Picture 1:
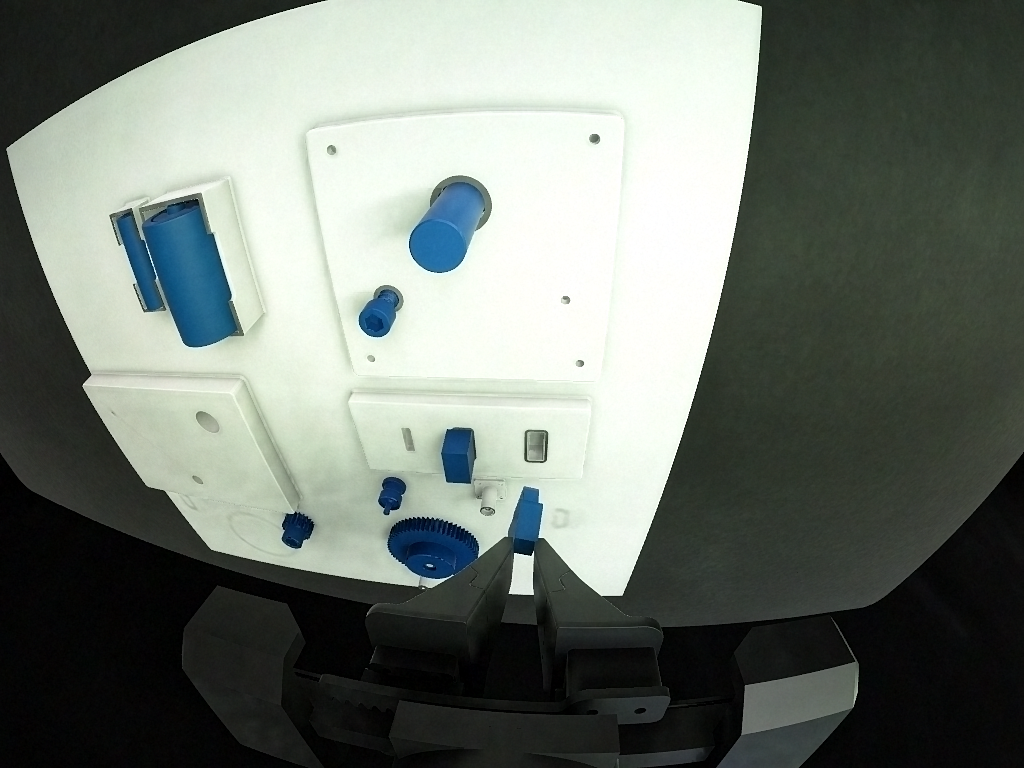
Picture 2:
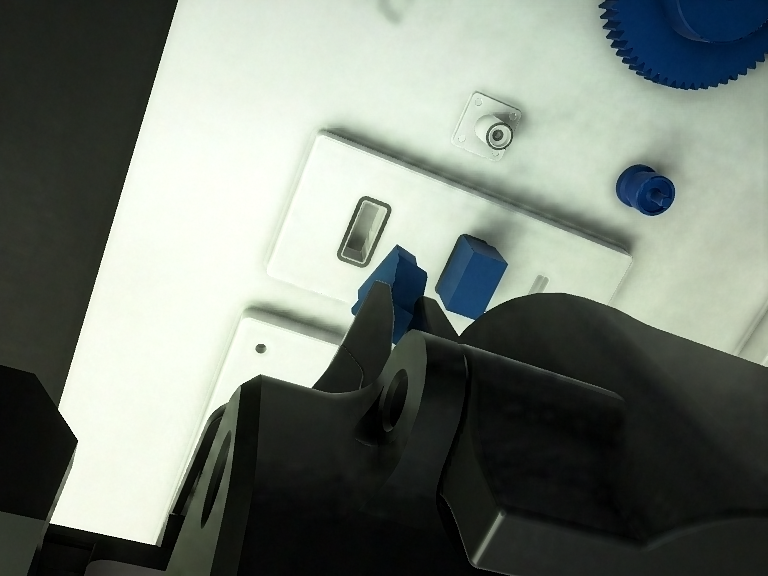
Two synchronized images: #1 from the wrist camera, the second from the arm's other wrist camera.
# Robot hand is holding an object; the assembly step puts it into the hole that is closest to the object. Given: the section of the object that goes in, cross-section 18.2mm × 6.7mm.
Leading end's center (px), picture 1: (525, 501)
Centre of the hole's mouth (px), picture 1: (536, 446)
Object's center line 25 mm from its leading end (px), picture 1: (523, 545)
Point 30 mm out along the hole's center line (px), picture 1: (534, 495)
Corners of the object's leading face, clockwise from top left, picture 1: (523, 485), (539, 489), (527, 516), (513, 513)
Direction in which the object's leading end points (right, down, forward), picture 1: [0.06, -0.51, 0.86]
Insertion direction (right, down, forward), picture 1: [0.06, -0.62, 0.78]
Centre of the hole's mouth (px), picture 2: (364, 232)
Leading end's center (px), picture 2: (386, 273)
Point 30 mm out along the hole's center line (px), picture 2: (373, 265)
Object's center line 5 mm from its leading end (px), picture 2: (387, 282)
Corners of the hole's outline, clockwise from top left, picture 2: (364, 201), (386, 209), (363, 263), (342, 255)
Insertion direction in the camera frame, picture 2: [-0.11, -0.39, 0.92]
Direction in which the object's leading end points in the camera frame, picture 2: [-0.06, -0.50, 0.87]
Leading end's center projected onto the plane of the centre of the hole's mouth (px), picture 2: (374, 235)
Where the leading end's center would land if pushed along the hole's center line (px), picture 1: (528, 446)

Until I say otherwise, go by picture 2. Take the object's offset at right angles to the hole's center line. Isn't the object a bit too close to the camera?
No

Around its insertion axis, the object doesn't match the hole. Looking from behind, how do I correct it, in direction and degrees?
Counter-clockwise by 14°

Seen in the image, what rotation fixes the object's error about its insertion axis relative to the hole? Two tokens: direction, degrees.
anticlockwise 14

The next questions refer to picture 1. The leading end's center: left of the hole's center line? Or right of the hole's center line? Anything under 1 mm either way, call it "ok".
Left

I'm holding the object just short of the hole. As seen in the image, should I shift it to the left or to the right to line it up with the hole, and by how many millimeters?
To the right, 3.6 mm

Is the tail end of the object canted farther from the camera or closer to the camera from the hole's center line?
Closer

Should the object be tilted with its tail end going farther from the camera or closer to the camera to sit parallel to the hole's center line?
Farther
